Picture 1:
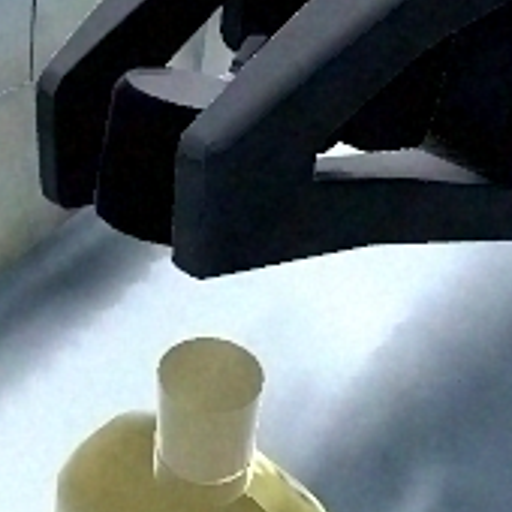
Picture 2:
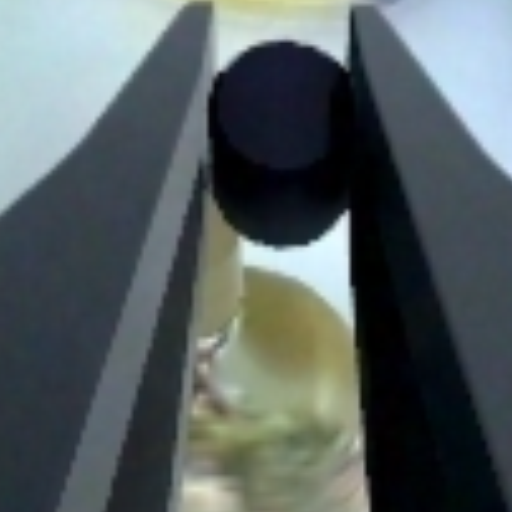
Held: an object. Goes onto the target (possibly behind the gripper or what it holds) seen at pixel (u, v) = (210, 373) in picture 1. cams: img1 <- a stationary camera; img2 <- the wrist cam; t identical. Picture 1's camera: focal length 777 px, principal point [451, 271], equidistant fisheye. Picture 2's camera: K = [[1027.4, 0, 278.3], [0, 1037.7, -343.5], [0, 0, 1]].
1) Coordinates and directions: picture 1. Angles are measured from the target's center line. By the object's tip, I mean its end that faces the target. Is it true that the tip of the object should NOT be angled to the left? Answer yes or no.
yes
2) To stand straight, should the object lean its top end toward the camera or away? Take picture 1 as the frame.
toward
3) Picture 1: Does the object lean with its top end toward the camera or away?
away
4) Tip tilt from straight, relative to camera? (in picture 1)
9° toward the camera.
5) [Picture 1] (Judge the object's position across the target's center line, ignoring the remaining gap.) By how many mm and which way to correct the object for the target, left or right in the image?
6.3 mm right
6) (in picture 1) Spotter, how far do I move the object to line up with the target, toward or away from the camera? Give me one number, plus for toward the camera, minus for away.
+8.7 mm
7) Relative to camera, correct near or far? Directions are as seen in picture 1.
Near
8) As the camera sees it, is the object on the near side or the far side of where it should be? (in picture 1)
the far side
